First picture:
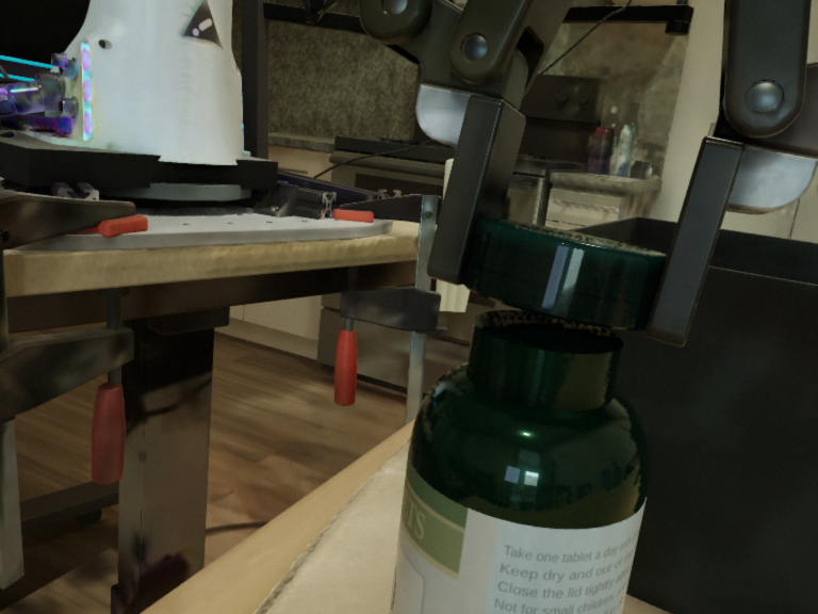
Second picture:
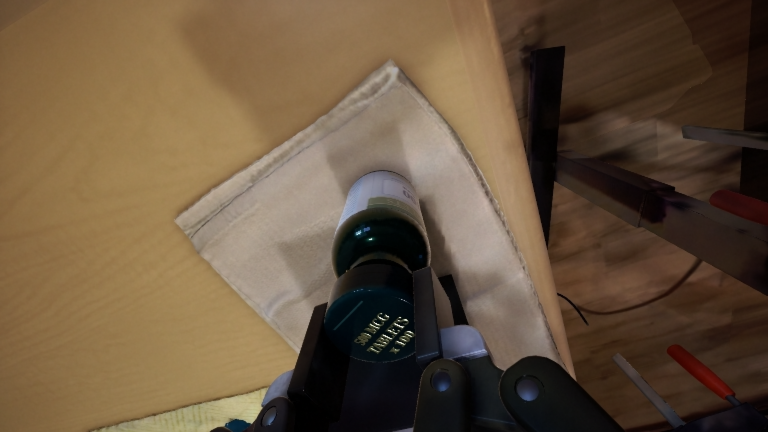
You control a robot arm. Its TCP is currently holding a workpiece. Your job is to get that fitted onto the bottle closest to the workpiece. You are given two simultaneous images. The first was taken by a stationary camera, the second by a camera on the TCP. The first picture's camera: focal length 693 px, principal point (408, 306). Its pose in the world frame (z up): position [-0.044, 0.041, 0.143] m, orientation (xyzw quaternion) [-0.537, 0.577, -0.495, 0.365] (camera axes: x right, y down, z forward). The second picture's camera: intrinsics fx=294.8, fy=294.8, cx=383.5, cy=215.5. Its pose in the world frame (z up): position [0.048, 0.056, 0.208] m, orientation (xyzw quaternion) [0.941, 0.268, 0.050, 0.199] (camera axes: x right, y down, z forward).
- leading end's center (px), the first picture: (556, 303)
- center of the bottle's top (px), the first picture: (547, 329)
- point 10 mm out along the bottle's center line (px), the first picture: (555, 282)
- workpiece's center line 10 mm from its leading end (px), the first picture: (568, 255)
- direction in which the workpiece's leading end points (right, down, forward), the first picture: [-0.19, 0.96, 0.18]
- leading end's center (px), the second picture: (378, 301)
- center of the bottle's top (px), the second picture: (379, 289)
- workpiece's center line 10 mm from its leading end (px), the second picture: (377, 321)
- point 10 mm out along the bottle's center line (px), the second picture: (378, 306)
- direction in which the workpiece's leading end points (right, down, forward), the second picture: [0.02, -0.49, 0.87]
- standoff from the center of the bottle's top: 5.5 mm
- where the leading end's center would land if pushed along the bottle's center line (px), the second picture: (379, 293)
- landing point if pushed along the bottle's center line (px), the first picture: (552, 329)

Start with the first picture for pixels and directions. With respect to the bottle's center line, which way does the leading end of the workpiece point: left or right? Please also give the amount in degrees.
left, 4°

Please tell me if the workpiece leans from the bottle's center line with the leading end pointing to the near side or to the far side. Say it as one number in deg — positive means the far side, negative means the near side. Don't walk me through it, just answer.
-4

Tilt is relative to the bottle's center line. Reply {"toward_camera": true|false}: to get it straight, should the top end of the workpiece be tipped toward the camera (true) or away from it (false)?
{"toward_camera": true}

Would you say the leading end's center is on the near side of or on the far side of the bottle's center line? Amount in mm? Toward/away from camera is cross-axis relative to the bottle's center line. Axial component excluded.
far side, 1.3 mm

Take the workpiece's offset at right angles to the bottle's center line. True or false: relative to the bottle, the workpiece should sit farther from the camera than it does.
False

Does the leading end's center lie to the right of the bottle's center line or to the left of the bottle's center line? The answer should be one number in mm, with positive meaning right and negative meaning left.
1.0

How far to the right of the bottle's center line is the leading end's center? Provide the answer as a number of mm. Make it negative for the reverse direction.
1.0
